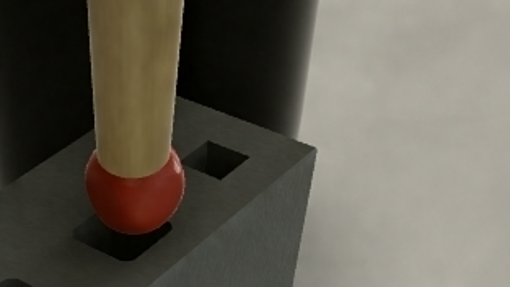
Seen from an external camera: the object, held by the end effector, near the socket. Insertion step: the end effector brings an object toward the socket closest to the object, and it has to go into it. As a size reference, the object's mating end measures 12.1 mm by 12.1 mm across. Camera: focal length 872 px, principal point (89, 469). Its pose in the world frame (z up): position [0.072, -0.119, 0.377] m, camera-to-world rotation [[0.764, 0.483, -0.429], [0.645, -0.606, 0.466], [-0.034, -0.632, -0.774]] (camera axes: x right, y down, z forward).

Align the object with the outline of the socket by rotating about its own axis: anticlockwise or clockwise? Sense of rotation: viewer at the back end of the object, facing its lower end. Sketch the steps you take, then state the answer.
Across its lower end, its midline runs from (105, 230) to (162, 199)
Matched to the socket, that would run from (111, 235) to (156, 194)
So it's rolled about 14° clockwise
So: Anticlockwise
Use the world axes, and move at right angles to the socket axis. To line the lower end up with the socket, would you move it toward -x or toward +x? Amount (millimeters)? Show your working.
Move to the right ≈ -1.9 mm, along [0.78, 0.62, 0.00]
Move further from the camera ≈ -0.6 mm, along [-0.62, 0.78, 0.00]
x: -1.9 × 0.78 + -0.6 × -0.62 = -1.1 mm
So: 1.1 mm -x
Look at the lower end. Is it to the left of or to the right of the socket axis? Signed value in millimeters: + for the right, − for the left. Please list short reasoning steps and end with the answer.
Lower end at (134, 214), socket at (121, 230)
Gap along the axis ≈ 2.4 mm
Pushed straight in, it lands at (133, 227)
Its miss has a component of 12.0 px to the right
Scale that way ≈ 6.16 px/mm
Offset = 12.0 / 6.16 = 1.9 mm
So: 1.9
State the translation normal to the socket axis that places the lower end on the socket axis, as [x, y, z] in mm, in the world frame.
[-1.1, -1.7, 0.0]
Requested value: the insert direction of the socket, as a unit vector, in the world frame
[0.00, 0.00, -1.00]
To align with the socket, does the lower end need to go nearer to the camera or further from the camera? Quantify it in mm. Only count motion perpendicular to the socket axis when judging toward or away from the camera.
0.6 mm nearer
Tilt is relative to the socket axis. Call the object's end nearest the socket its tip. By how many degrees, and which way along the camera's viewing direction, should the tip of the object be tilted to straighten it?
9° toward the camera
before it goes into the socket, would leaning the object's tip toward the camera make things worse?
no
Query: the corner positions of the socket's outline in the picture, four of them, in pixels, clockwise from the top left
(66, 234), (116, 197), (177, 225), (128, 264)
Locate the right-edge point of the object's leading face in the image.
(170, 214)
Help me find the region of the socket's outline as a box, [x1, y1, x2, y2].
[66, 197, 177, 264]
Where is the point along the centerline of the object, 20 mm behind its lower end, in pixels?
(135, 106)
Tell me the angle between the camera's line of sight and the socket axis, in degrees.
55
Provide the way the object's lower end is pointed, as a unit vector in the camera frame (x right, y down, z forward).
[0.03, 0.51, 0.86]
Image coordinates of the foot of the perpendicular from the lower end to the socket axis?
(121, 217)
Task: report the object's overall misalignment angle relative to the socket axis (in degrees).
9
